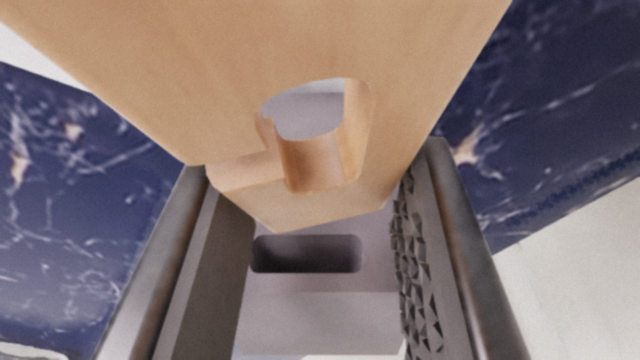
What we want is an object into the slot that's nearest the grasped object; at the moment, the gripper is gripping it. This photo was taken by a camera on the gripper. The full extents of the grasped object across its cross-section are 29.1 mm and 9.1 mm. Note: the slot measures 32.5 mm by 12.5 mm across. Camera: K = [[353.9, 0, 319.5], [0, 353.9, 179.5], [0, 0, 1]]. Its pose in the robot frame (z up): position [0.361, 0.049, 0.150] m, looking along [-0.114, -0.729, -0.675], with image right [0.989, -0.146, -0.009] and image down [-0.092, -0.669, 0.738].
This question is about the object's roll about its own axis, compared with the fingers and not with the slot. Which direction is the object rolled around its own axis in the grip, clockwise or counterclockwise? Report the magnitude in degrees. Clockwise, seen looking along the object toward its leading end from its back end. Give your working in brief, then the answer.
Across its leading end, its midline runs from (265, 217) to (384, 189)
Square in the fingers, that would run from (264, 203) to (386, 204)
So it's rolled about 14° counterclockwise
Final answer: 14° counterclockwise

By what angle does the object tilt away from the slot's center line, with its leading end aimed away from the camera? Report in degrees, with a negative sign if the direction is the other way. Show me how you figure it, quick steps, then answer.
If it were straight, the object would be seen about 39° from end-on
It's seen about 12° from end-on
Its back end leans 39 - 12 = 27° closer to the camera, so its leading end points farther from the camera
Final answer: +27

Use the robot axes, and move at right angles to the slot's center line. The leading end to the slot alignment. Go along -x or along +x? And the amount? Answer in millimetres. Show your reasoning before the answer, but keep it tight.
Move right ≈ -5.5 mm, along [0.99, -0.12, -0.07]
Move farther from the camera ≈ 0.2 mm, along [-0.07, 0.01, -1.00]
x: -5.5 × 0.99 + 0.2 × -0.07 = -5.5 mm
Final answer: 5.5 mm -x

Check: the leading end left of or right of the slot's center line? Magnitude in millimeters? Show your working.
Leading end at (324, 203), slot at (306, 253)
Gap along the axis ≈ 22.0 mm
Pushed straight in, it lands at (326, 252)
Its miss has a component of 19.4 px right
Scale that way ≈ 3.53 px/mm
Offset = 19.4 / 3.53 = 5.5 mm
Final answer: 5.5 mm right

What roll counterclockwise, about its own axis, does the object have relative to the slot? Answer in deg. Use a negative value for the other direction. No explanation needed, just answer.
+13

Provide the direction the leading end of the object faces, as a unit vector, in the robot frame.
[-0.09, -0.89, -0.44]

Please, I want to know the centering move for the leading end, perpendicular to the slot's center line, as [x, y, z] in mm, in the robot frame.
[-5.5, 0.7, 0.2]

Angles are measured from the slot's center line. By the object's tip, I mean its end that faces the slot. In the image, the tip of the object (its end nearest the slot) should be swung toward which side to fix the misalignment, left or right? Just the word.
left

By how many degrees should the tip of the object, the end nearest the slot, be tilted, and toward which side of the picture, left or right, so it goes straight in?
3° to the left

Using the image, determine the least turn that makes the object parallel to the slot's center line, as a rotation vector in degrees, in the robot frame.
[-26, 3, -1]
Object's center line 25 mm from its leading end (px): (320, 172)
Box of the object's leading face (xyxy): [261, 172, 389, 236]
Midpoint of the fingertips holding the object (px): (321, 186)
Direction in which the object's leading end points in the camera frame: [0.05, 0.28, 0.96]
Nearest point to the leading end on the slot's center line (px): (301, 204)
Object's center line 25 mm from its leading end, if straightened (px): (323, 119)
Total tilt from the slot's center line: 26°
